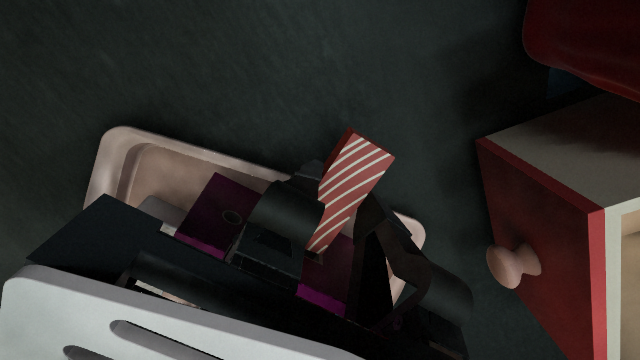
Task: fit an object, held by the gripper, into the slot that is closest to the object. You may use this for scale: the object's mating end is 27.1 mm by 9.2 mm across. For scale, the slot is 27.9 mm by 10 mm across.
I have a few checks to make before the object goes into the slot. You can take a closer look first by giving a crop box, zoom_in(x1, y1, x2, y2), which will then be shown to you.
zoom_in(220, 100, 410, 290)
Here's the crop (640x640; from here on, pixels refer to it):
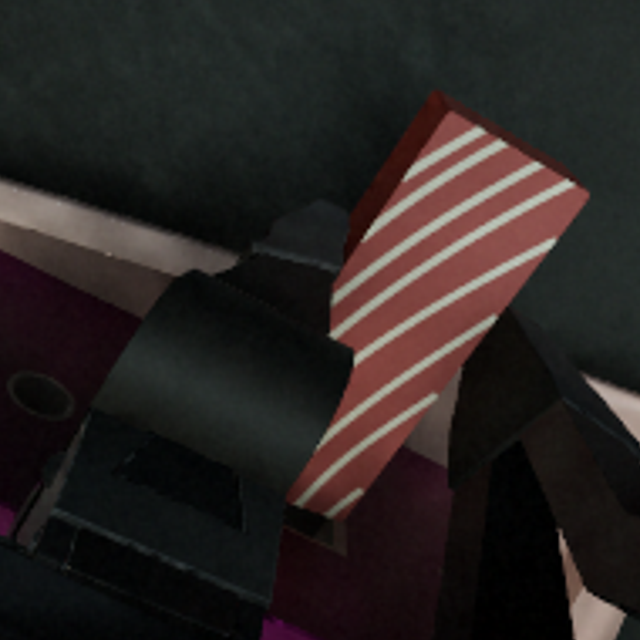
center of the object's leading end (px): (271, 481)
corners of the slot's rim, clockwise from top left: (195, 447), (332, 511), (334, 547), (189, 482)
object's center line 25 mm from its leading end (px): (347, 375)
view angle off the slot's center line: 58°
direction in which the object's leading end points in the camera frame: [-0.52, 0.77, 0.36]
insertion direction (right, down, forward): [-0.51, 0.79, 0.35]
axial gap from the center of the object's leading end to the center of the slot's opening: 3.0 mm
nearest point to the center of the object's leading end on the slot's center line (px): (272, 485)
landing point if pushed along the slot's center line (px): (263, 494)
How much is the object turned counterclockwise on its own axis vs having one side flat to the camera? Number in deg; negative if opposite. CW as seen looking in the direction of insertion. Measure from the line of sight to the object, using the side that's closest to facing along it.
28
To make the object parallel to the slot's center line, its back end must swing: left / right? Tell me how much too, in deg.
1° left
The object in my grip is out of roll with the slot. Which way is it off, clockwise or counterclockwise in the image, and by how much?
Counterclockwise, by 9°.
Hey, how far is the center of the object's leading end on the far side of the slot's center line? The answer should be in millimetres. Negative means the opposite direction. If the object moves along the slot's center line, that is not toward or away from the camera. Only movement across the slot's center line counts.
0.8
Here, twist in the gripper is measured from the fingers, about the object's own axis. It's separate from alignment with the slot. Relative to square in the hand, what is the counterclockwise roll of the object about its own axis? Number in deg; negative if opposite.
10
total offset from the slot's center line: 0.9 mm
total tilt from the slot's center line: 1°
